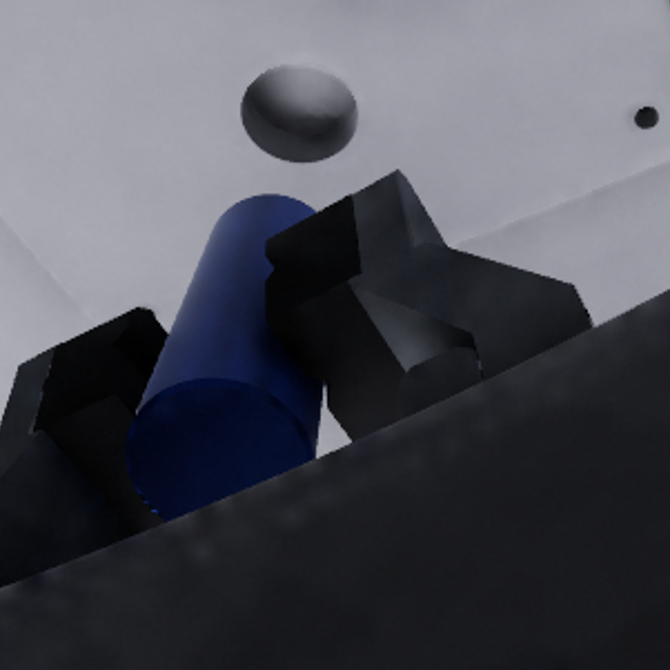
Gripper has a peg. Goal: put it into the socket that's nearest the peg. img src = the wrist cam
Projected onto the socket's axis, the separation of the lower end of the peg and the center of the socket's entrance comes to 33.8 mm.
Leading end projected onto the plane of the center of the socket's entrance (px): (297, 105)
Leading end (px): (272, 254)
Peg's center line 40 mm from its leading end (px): (231, 413)
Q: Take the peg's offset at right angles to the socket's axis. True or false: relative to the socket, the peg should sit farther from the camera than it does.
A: True
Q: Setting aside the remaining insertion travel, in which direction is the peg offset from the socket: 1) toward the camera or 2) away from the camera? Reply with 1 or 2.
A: 1
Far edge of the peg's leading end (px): (262, 313)
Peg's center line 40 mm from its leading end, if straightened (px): (226, 518)
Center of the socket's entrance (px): (299, 115)
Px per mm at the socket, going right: 6.8
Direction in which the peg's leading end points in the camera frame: [0.15, -0.29, 0.95]
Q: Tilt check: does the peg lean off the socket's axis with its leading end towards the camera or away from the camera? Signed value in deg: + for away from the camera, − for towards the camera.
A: 19.2
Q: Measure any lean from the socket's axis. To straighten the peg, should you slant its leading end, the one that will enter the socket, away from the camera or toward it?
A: toward
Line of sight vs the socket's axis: 33.7°
